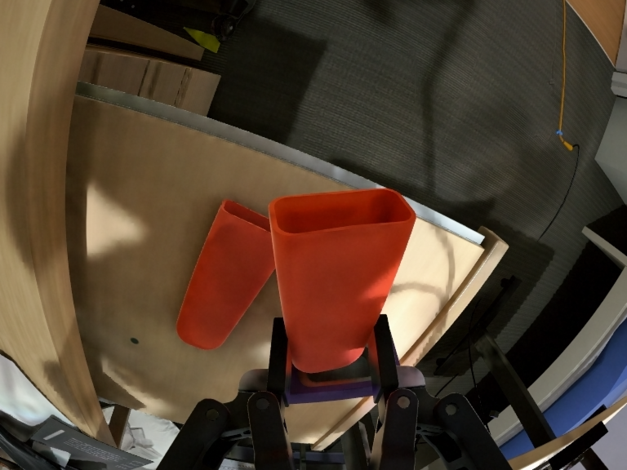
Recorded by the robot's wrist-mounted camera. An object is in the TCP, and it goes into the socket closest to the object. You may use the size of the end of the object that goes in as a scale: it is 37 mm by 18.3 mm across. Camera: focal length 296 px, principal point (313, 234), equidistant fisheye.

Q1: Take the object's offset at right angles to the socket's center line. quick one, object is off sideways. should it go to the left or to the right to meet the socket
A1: to the right
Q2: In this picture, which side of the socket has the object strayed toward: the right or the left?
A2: It has strayed toward the left.
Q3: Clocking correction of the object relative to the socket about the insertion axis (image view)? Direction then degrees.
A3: CW 6.5 deg
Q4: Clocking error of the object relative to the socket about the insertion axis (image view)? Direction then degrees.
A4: CCW 6.5 deg
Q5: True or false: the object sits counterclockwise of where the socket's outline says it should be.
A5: True.
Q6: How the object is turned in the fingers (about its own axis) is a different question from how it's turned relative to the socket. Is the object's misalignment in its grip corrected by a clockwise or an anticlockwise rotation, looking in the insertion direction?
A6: Clockwise
